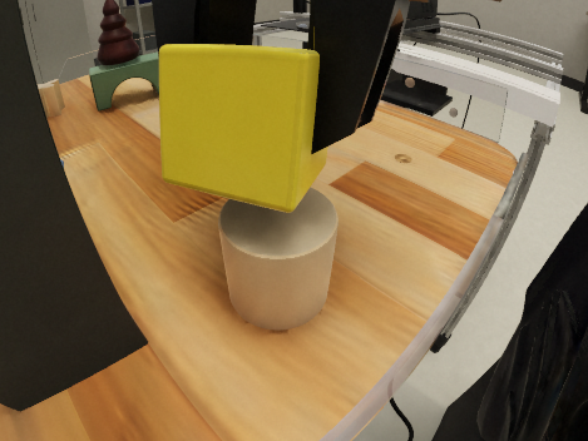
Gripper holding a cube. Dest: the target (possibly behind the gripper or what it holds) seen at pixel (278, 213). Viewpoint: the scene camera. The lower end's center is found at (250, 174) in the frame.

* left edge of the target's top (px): (217, 215)
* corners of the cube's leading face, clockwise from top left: (159, 183), (225, 147), (326, 166), (292, 217)
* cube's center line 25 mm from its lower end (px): (256, 63)
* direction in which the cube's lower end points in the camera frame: [-0.04, 0.93, 0.36]
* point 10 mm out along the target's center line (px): (277, 178)
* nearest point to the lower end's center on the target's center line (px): (277, 180)
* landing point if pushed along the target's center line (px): (253, 206)
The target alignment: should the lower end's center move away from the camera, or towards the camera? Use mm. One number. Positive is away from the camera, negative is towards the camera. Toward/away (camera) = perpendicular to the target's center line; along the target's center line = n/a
-3.0
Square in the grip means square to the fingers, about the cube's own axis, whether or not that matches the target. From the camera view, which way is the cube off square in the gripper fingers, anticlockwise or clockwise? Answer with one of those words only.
anticlockwise
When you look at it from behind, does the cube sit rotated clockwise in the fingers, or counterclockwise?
counterclockwise
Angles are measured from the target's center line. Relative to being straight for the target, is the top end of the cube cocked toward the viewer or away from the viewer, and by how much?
Away from the viewer, 11°
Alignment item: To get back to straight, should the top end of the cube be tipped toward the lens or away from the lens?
The top end should be tipped 11° toward the lens.
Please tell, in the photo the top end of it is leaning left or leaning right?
right
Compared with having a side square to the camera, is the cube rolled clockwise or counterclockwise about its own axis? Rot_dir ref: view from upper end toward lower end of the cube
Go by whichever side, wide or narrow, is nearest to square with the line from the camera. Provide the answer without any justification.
clockwise
